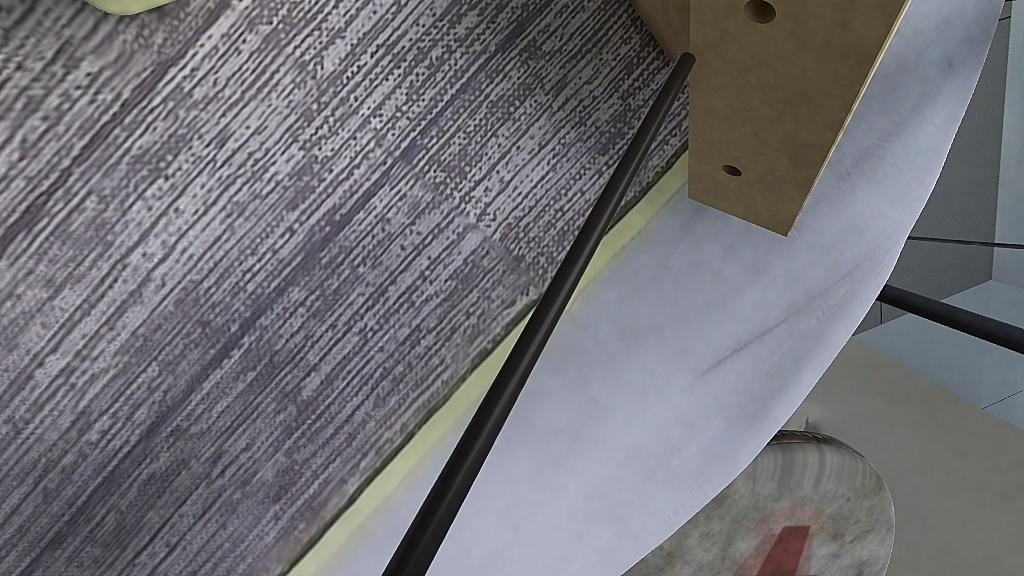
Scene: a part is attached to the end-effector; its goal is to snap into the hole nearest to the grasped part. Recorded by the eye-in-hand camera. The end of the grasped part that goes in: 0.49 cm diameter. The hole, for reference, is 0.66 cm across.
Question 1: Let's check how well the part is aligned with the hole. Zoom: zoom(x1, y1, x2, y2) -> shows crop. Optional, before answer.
zoom(630, 0, 830, 200)
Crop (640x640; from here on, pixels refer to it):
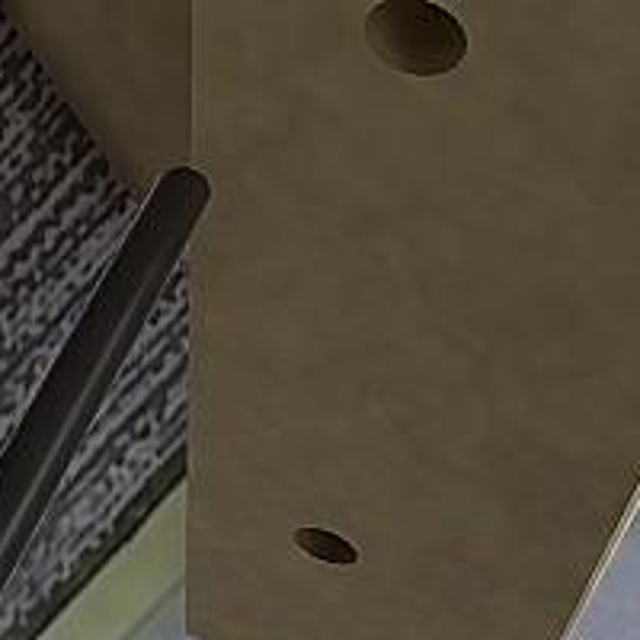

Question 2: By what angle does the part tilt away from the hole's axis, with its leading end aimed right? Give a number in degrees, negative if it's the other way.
-1

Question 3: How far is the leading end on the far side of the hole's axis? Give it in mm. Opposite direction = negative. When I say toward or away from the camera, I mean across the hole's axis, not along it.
5
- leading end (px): [190, 179]
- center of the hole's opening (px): [414, 37]
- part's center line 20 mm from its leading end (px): [49, 435]
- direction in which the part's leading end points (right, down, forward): [0.49, -0.87, 0.08]
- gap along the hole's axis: 12 mm
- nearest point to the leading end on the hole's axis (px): [328, 191]
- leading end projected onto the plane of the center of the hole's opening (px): [272, 32]
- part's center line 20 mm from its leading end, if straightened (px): [46, 433]
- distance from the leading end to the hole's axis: 10 mm
